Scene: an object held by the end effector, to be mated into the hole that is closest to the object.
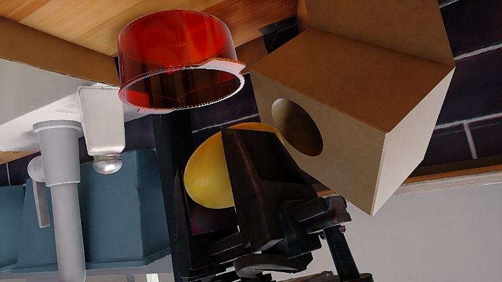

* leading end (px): [278, 135]
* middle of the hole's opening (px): [296, 128]
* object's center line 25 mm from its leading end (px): [236, 162]
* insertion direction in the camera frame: [0.74, -0.58, 0.35]
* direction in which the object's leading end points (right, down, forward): [0.81, -0.51, 0.29]

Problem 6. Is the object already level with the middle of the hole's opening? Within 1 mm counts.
no
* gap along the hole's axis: 10 mm
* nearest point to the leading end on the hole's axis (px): [282, 139]
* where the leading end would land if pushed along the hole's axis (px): [292, 124]

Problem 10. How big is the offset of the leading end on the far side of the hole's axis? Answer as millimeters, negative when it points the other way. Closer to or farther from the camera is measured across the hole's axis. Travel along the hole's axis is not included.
0

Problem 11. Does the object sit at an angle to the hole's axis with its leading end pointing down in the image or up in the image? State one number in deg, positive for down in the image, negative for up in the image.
6

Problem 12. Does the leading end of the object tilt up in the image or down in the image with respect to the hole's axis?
down

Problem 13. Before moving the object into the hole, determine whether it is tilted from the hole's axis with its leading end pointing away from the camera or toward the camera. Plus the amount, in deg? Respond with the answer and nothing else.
3° toward
